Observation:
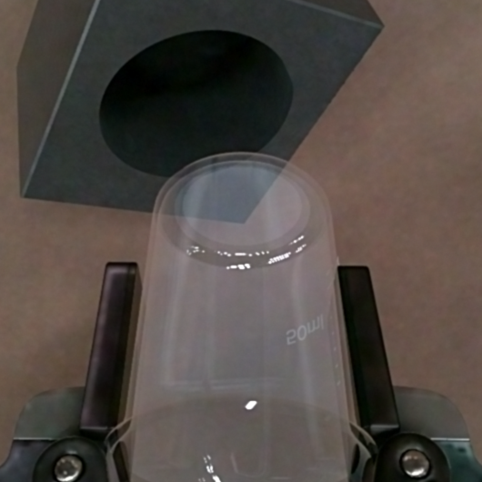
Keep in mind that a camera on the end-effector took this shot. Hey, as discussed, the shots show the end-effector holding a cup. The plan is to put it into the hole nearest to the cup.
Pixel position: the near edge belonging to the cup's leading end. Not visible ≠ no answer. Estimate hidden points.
(226, 148)
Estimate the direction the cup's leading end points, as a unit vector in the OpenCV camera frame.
[0.02, -0.70, 0.72]
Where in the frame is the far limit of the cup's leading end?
(255, 256)
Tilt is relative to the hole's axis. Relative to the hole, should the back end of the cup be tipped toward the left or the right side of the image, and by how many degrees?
Toward the right side, 14 degrees
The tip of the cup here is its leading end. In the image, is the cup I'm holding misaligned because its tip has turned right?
Yes
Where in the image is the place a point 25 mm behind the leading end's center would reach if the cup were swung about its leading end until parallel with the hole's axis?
(269, 292)
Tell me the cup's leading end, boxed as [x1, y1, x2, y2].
[159, 148, 324, 256]
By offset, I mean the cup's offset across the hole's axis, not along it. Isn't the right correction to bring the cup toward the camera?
Yes
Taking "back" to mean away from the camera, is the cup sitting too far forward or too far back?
too far back
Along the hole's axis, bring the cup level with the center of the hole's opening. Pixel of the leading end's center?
(225, 155)
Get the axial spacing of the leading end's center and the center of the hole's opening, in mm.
18.0 mm
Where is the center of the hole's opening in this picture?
(198, 111)
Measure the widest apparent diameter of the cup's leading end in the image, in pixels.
165 px
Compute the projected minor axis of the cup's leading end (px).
108 px
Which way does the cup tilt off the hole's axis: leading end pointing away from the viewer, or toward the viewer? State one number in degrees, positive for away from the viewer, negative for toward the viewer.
+5
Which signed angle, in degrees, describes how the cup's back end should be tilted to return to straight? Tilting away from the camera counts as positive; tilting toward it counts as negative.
+5°
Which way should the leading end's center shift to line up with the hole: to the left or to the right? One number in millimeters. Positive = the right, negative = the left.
-3.3
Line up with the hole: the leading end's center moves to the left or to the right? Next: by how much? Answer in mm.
Left, 3.3 mm
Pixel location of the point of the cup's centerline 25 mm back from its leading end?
(241, 292)
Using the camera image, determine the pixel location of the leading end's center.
(242, 207)
